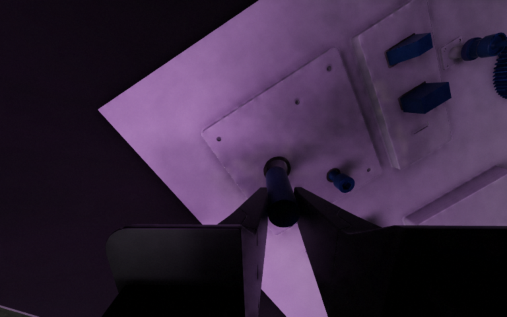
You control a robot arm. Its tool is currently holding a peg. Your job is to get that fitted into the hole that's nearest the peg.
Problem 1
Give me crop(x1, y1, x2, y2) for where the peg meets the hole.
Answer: crop(250, 130, 350, 230)
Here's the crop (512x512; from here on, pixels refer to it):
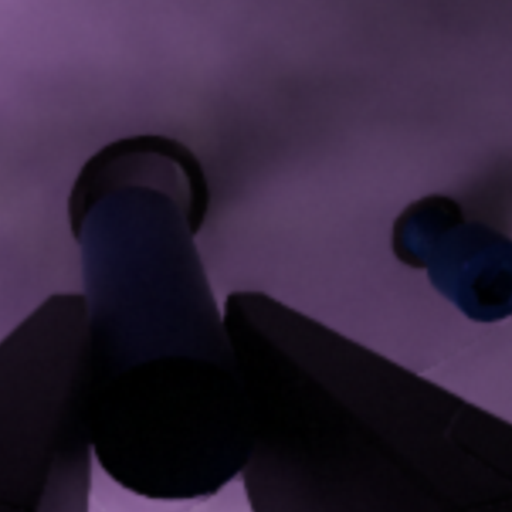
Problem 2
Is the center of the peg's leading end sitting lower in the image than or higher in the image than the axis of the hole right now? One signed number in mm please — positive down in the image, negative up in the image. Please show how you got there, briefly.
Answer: Leading end at [134, 237], hole at [138, 204]
Gap along the axis ≈ 7.1 mm
Pushed straight in, it lands at [122, 218]
Its miss has a component of 13.0 px down in the image
Scale that way ≈ 6.04 px/mm
Offset = 13.0 / 6.04 = 2.2 mm
Answer: 2.2
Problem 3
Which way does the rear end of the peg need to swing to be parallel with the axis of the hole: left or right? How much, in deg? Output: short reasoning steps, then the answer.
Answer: Leading end at [134, 237]
30 mm back along its center line: [155, 336]
If it were straight, that would be at [198, 341]
The difference has a component of 42.9 px left
At about 8.34 px/mm, that's 42.9 / 8.34 = 5.1 mm
Its rear end leans asin(5.1 / 30) = 10° that way, so its leading end points right
Answer: 10 degrees right
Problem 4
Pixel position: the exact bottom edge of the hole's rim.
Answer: [136, 255]
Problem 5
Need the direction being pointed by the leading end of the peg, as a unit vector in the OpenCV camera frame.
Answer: [0.04, -0.29, 0.96]
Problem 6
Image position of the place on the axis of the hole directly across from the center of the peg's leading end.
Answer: [151, 222]
